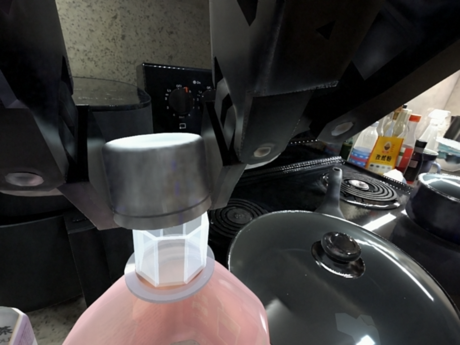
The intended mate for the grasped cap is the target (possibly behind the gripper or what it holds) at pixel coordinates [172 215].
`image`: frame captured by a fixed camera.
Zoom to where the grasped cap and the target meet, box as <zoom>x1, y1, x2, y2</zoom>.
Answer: <zoom>90, 100, 250, 260</zoom>
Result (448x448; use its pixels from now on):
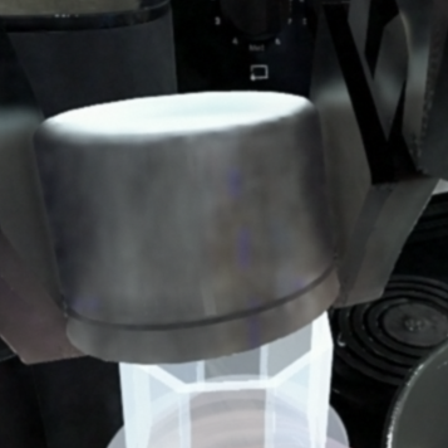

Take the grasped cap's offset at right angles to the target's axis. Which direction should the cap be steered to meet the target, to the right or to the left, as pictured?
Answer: It should be steered to the right.

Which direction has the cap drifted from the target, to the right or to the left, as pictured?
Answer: It has drifted to the left.

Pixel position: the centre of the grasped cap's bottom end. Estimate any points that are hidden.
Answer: (210, 299)

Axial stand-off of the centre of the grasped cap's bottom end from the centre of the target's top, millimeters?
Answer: 3.9 mm

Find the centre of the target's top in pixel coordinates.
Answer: (231, 322)

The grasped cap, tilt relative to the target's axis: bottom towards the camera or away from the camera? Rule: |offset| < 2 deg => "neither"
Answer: towards

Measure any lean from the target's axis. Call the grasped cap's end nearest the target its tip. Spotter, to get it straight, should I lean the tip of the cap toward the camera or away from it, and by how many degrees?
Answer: Away from the camera, 8°

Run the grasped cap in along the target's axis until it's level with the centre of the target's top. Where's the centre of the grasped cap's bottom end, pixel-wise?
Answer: (211, 326)

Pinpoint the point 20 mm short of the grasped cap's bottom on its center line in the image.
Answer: (187, 138)

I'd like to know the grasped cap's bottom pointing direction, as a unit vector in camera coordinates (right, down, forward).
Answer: [0.05, 0.95, 0.30]

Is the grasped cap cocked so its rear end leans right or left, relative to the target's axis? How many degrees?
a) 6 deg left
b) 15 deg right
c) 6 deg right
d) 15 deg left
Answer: a

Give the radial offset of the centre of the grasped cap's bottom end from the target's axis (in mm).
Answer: 2.5 mm
